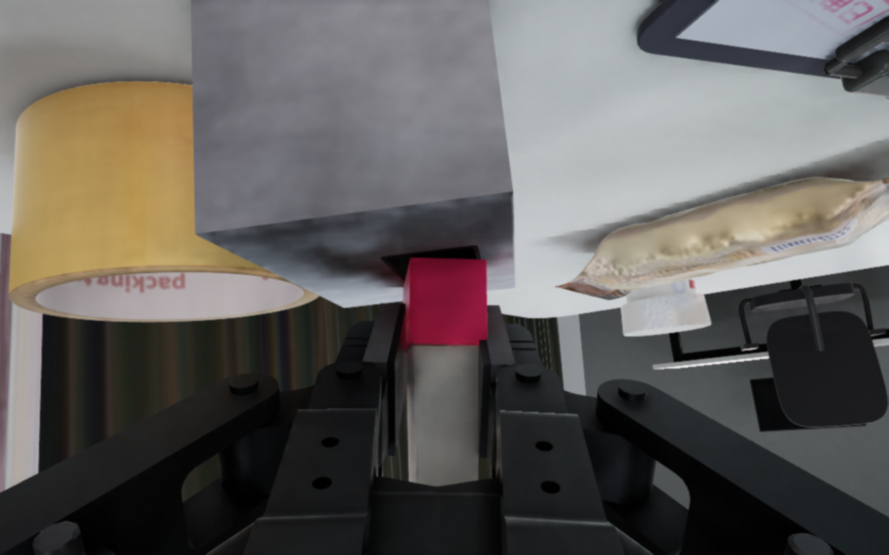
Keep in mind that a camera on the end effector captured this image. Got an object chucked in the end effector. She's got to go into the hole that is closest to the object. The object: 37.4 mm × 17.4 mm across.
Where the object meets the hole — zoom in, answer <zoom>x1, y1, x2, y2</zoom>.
<zoom>280, 150, 630, 500</zoom>
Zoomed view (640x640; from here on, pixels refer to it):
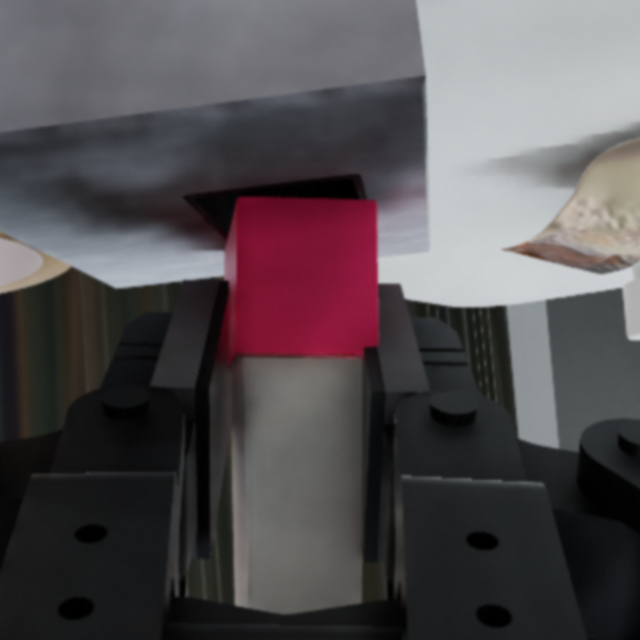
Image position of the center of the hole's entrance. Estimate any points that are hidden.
(292, 220)
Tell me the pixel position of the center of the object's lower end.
(292, 228)
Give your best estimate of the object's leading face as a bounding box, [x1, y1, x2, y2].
[224, 195, 378, 253]
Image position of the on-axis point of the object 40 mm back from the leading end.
(291, 524)
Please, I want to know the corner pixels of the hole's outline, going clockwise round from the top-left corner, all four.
(192, 198), (352, 178), (371, 237), (246, 252)
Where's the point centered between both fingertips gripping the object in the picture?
(290, 365)
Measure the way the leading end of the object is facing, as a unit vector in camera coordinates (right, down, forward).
[0.00, -0.98, 0.20]
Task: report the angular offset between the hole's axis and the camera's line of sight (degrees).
78°
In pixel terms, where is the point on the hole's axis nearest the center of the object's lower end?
(293, 228)
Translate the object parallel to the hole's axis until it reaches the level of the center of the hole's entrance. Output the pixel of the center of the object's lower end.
(291, 220)
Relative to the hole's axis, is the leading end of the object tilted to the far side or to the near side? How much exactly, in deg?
0°
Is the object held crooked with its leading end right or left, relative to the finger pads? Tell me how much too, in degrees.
Left, 1°
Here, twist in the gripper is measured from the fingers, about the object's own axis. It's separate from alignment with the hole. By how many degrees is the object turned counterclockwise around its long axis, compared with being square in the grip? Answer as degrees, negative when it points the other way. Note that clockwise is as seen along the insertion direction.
-6
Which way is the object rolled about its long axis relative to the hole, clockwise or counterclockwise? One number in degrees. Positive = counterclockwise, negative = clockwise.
-13
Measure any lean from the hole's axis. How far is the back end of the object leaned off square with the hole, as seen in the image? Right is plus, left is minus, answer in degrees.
-6°
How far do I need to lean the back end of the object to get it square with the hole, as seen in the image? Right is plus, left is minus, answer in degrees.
6°
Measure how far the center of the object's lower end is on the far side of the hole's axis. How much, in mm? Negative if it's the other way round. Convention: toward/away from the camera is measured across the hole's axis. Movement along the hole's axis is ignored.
0
